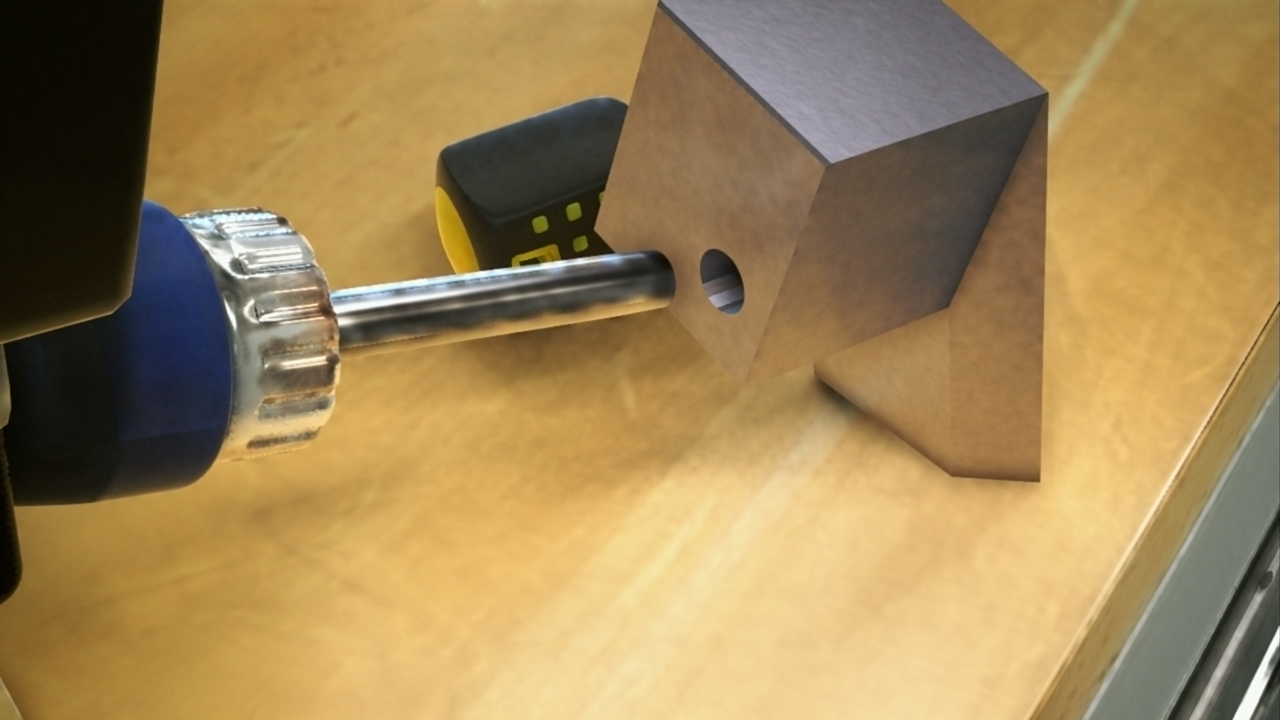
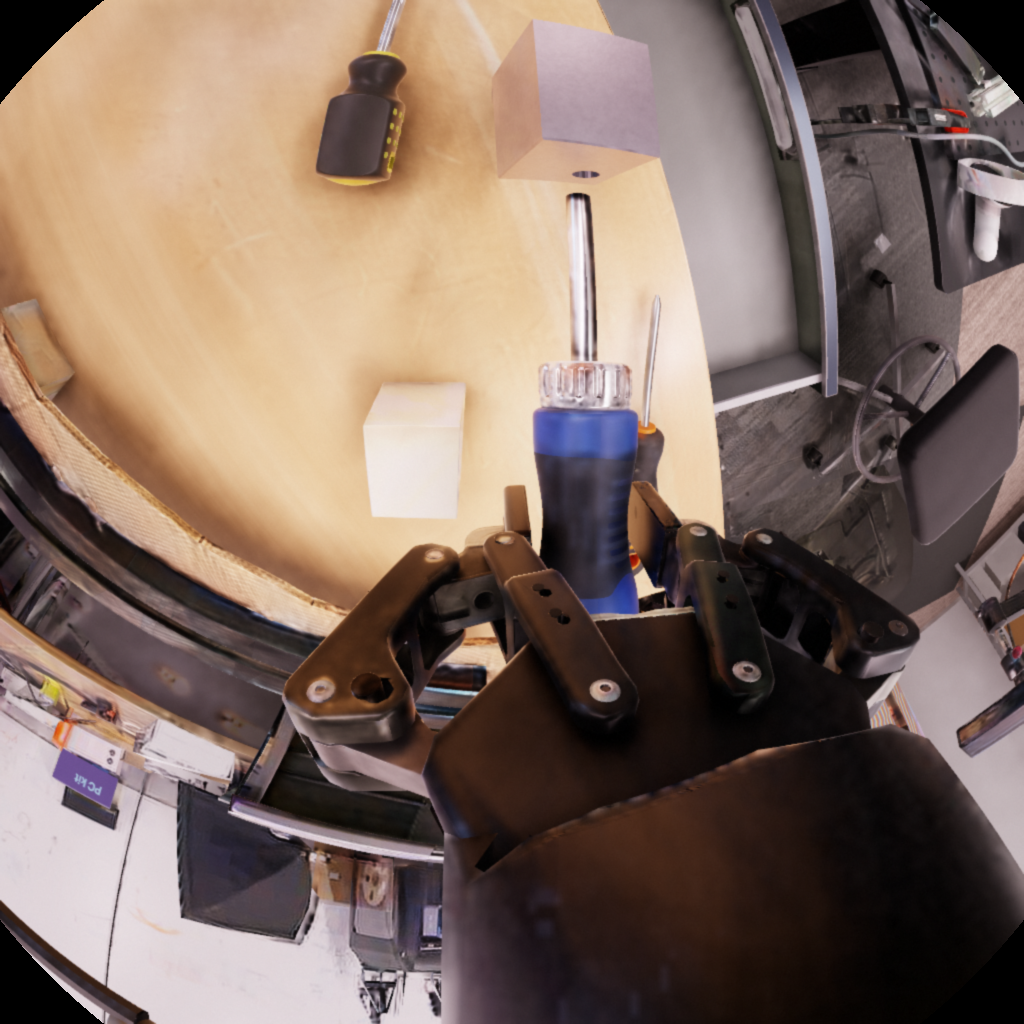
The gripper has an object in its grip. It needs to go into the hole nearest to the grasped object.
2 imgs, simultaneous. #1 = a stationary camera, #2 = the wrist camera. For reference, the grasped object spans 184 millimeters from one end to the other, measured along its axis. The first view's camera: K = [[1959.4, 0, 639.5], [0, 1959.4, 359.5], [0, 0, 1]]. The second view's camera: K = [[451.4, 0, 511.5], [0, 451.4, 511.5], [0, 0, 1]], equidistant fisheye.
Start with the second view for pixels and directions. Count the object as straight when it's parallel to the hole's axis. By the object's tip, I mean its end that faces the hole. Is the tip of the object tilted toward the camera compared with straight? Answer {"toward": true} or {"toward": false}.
{"toward": false}
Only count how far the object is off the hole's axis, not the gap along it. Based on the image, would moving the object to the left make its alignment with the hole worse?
Yes
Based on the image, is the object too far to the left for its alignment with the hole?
Yes
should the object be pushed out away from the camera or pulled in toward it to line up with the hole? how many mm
pushed out away from the camera, 2.2 mm
